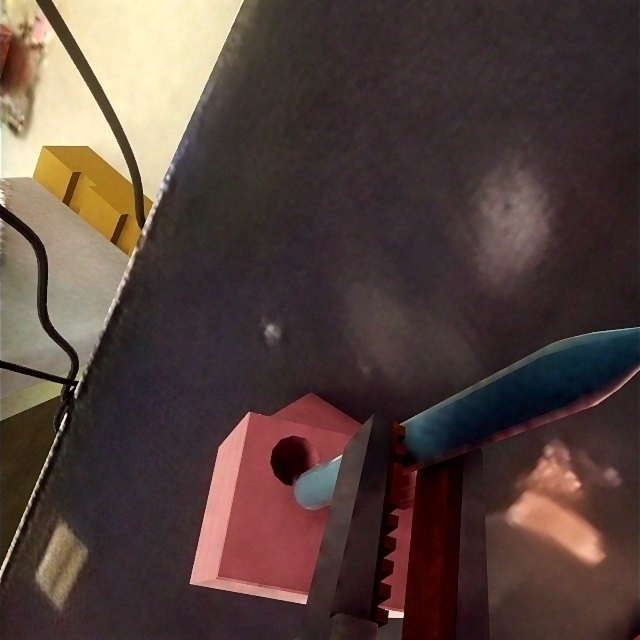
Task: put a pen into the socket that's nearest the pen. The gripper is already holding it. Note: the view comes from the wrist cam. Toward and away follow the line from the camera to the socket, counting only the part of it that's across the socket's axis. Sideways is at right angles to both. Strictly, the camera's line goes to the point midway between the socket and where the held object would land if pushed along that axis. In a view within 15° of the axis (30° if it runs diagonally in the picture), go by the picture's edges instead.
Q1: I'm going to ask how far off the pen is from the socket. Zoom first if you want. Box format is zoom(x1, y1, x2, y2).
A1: zoom(220, 410, 420, 610)
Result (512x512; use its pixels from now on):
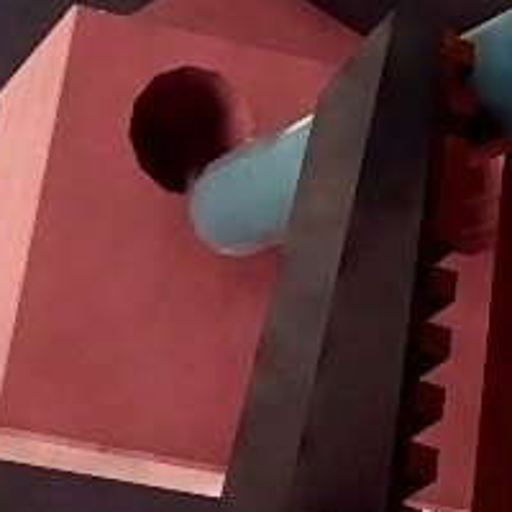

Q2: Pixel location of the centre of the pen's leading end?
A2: [232, 207]

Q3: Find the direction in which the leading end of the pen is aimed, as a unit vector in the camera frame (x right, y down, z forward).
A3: [-0.31, 0.35, 0.88]

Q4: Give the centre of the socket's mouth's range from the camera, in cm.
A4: 21.2 cm

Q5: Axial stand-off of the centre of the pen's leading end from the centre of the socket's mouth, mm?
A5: 6.8 mm

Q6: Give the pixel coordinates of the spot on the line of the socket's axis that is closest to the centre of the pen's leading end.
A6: [208, 119]

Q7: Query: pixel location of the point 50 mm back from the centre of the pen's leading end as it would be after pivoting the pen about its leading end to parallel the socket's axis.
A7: [396, 125]

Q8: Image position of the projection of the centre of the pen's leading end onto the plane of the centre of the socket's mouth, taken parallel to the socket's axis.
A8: [215, 216]
